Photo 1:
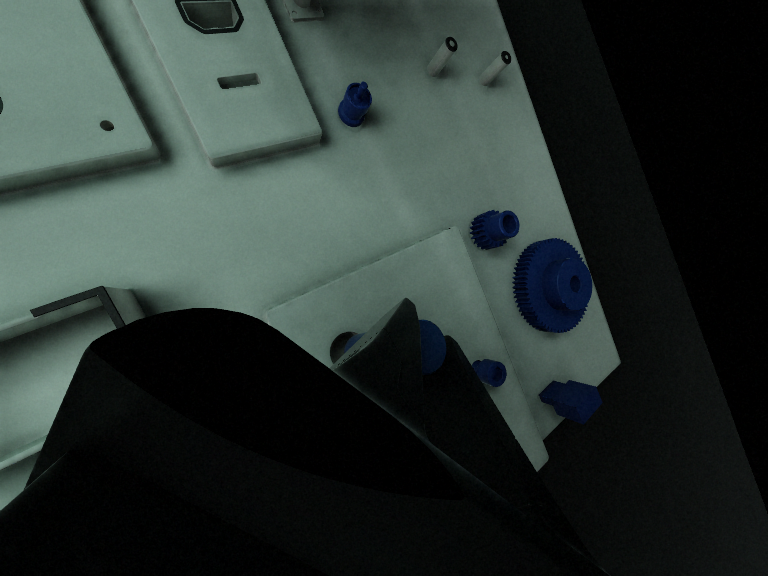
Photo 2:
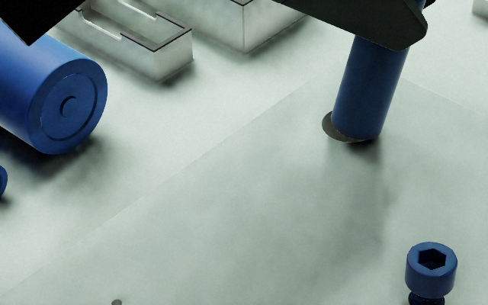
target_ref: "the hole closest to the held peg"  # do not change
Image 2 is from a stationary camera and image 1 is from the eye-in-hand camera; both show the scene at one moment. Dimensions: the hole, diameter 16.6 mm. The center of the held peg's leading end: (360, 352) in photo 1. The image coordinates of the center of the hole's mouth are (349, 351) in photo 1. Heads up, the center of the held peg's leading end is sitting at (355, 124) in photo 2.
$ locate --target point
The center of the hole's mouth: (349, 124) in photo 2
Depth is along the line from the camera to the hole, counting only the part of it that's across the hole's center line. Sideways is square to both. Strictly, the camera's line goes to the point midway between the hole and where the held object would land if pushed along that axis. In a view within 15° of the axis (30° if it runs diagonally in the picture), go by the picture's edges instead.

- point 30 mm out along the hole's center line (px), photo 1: (373, 364)
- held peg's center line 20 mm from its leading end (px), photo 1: (381, 350)
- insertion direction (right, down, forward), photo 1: [-0.39, 0.05, 0.92]
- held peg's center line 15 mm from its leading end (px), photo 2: (368, 84)
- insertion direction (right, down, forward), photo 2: [0.01, 0.77, 0.64]
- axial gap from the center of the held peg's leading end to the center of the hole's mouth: 3 mm
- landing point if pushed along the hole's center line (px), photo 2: (355, 132)
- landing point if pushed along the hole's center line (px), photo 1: (358, 350)

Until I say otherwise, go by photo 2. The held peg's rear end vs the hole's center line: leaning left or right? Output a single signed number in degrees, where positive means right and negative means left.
11

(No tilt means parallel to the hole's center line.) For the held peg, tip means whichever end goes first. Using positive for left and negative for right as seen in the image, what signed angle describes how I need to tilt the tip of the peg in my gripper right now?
-11°

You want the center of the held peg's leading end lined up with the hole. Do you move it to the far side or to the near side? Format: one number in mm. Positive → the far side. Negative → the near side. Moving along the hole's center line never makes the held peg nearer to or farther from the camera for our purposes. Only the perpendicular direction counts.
4

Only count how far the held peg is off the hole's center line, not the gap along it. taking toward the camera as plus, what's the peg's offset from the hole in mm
+4 mm

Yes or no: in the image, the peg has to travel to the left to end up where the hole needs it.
Yes

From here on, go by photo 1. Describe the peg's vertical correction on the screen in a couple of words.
Move it down

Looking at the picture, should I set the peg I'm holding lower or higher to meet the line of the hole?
lower

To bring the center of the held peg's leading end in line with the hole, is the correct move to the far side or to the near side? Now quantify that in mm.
near side, 4 mm

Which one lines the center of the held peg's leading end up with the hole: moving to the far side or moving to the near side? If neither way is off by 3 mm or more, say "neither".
near side
